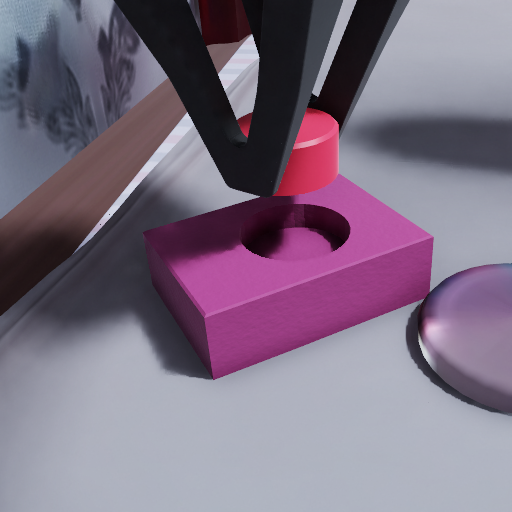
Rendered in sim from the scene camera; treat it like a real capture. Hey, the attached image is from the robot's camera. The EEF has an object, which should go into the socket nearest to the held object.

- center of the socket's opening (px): x=294, y=230
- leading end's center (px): x=285, y=171
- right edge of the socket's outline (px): x=350, y=227
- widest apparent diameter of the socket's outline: 111 px
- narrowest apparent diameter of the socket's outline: 56 px
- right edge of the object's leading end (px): x=338, y=168
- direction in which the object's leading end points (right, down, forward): [0.07, 0.84, 0.53]
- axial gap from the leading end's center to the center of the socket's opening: 16 mm
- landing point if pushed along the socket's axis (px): x=288, y=220
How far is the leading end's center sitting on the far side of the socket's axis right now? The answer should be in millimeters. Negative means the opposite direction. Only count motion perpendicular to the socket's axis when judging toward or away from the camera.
6
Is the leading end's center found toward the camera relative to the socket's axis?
no
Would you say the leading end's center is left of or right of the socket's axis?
left
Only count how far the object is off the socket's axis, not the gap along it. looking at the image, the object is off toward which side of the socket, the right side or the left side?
the left side
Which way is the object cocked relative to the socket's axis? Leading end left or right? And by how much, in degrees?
0°
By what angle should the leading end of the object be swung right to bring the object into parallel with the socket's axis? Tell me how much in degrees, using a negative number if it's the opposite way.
0
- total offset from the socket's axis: 6 mm
